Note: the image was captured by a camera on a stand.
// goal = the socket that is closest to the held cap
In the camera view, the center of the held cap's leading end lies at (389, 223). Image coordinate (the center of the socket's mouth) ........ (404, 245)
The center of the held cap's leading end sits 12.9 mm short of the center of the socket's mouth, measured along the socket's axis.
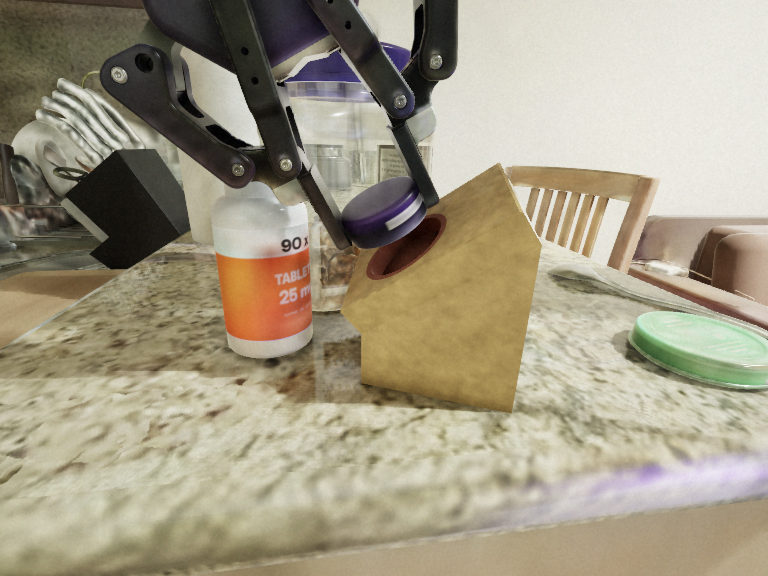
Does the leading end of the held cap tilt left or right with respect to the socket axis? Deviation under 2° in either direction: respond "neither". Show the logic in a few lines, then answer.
Leading end at (389, 223)
10 mm back along its center line: (380, 206)
If it were straight, that would be at (377, 207)
The difference has a component of 3.4 px right
At about 2.12 px/mm, that's 3.4 / 2.12 = 1.6 mm
Its tail end leans asin(1.6 / 10) = 9° that way, so its leading end points left
So: Left
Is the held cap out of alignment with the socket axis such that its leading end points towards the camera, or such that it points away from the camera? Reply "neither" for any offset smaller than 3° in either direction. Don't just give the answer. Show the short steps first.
If it were straight, the held cap would be seen about 73° from end-on
It's seen about 66° from end-on
Its tail end leans 73 - 66 = 7° towards the camera, so its leading end points away from the camera
So: Away
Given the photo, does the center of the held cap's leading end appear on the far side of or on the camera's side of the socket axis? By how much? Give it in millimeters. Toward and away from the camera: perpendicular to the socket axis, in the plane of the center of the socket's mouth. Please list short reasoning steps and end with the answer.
Leading end at (389, 223), socket at (404, 245)
Gap along the axis ≈ 12.9 mm
Pushed straight in, it lands at (404, 243)
Its miss has a component of 1.6 px away from the camera
Scale that way ≈ 0.72 px/mm
Offset = 1.6 / 0.72 = 2.2 mm
So: 2.2 mm to the far side
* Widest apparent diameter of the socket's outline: 85 px
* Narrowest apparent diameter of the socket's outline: 31 px
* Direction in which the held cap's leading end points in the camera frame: [0.43, 0.73, 0.53]
